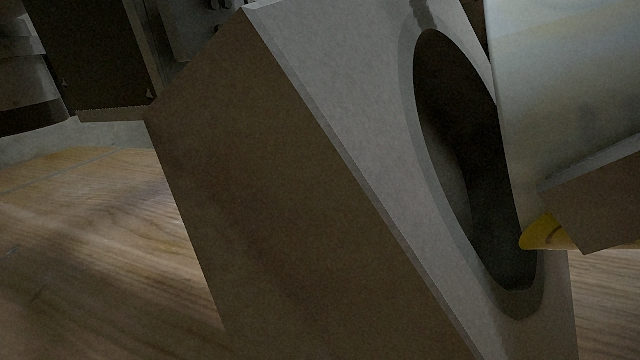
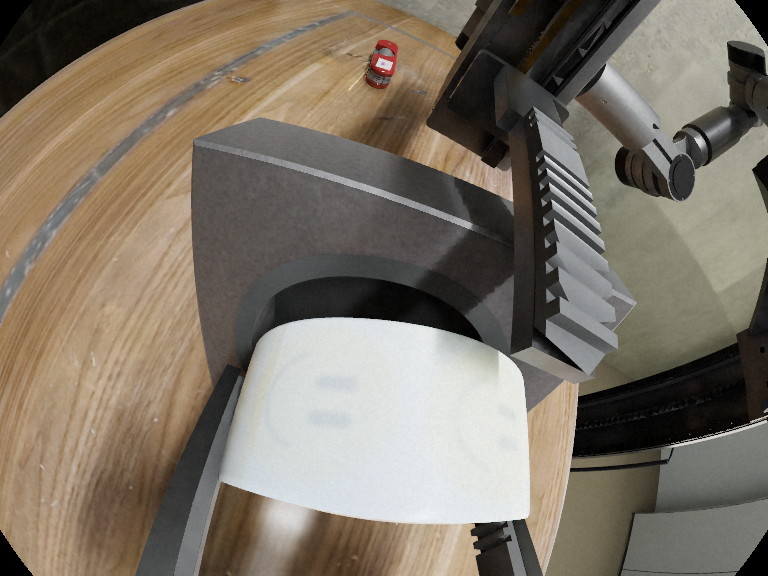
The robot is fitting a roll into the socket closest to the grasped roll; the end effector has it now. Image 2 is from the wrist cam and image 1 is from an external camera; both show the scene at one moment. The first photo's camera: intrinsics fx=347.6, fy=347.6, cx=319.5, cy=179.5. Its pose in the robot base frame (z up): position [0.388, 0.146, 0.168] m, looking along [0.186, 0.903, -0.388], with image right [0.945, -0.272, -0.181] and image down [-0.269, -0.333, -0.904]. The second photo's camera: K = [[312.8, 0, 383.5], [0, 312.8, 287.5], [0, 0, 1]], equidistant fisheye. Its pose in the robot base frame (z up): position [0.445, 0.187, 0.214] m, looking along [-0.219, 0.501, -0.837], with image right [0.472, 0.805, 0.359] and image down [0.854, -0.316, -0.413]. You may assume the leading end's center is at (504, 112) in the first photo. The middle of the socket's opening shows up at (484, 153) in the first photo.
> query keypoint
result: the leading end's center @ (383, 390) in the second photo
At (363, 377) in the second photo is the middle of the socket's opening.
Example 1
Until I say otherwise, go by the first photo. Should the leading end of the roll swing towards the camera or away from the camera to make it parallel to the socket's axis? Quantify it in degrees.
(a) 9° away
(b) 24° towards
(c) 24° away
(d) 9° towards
a
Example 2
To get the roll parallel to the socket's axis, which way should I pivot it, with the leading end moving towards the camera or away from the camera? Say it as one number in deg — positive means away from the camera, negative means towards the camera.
+9
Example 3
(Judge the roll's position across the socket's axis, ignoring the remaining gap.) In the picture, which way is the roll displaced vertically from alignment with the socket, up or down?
Up
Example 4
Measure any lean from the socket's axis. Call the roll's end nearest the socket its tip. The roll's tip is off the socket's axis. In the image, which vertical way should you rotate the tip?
Down
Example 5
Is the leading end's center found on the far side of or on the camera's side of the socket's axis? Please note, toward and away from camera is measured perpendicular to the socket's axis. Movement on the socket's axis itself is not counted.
far side
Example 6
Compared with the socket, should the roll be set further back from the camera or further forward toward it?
Further forward
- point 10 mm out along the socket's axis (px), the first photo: (527, 139)
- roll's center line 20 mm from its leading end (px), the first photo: (608, 91)
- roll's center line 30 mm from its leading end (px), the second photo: (365, 512)
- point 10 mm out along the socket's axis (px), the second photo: (357, 407)
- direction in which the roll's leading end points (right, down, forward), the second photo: [0.13, -0.77, 0.62]
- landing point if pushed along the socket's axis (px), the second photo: (386, 368)
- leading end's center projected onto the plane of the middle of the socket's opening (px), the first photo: (475, 123)
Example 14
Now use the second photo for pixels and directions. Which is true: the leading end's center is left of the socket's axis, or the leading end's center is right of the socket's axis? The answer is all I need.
right
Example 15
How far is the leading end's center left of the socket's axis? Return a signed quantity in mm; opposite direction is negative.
-6
